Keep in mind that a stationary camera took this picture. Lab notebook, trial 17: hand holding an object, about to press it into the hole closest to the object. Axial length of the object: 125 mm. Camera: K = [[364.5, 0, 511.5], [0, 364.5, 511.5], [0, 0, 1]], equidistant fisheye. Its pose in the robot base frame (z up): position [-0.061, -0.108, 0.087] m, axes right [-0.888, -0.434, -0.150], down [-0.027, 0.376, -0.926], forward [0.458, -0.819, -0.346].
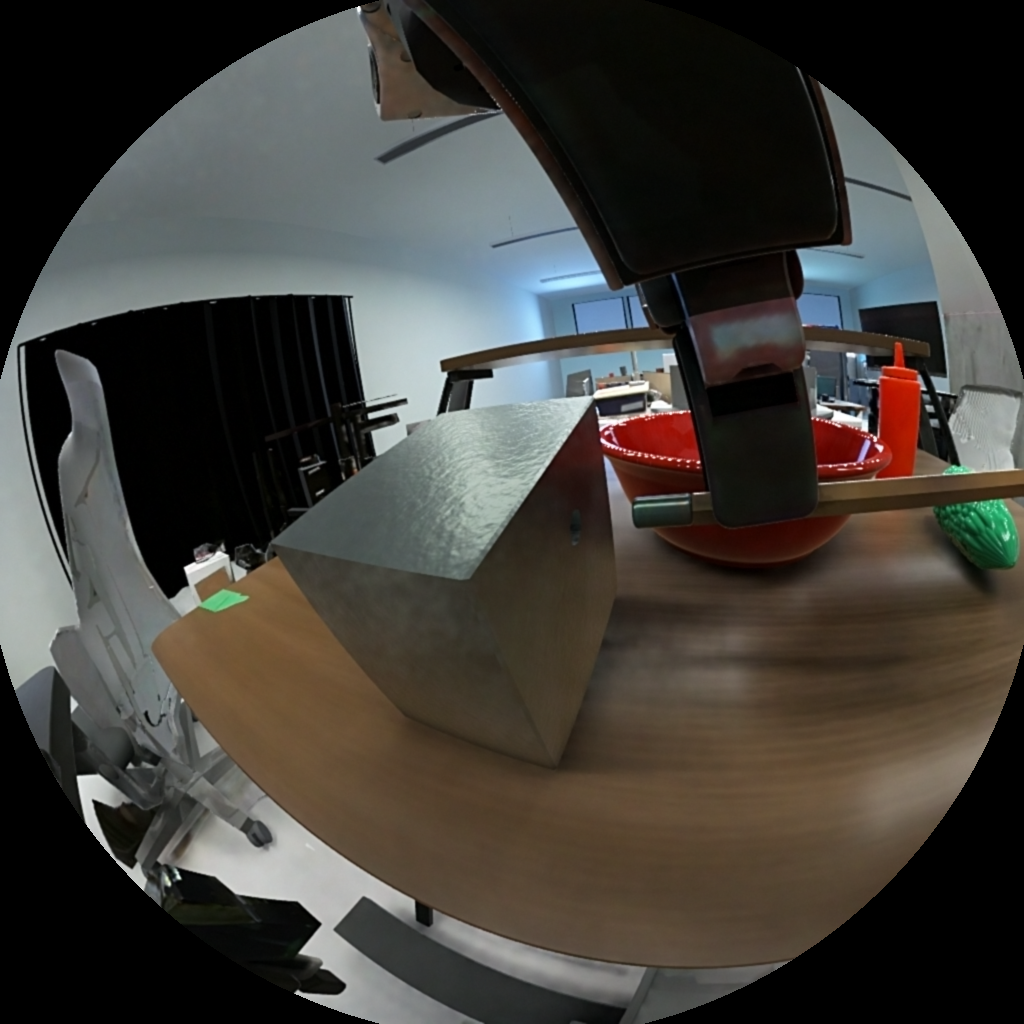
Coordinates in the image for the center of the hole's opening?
(575, 527)
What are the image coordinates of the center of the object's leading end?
(633, 513)
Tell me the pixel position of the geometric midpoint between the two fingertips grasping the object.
(762, 508)
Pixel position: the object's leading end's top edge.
(632, 497)
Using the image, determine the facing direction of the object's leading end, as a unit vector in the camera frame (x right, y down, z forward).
[-0.87, 0.07, 0.49]
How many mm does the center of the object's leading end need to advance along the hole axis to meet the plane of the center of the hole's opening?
11.2 mm
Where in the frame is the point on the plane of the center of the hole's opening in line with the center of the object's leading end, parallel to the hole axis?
(584, 511)
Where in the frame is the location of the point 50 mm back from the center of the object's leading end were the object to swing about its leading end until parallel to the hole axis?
(849, 519)
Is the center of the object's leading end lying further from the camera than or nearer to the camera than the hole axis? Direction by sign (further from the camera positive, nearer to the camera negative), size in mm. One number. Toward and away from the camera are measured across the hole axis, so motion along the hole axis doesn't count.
6.5
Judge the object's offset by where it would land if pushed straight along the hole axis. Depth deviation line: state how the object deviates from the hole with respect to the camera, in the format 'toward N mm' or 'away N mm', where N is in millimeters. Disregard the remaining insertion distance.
away 6.5 mm
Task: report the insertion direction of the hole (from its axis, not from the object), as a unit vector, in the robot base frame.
[1.00, 0.00, 0.00]
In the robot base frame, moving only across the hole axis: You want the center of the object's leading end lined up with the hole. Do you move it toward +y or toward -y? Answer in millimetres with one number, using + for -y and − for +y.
-7.3
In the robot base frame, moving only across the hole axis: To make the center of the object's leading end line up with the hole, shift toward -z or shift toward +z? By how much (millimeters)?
-z, 0.5 mm
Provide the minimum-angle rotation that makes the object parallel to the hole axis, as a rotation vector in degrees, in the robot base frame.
[0, -6, 0]
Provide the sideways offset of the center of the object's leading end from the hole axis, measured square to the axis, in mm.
7.3 mm
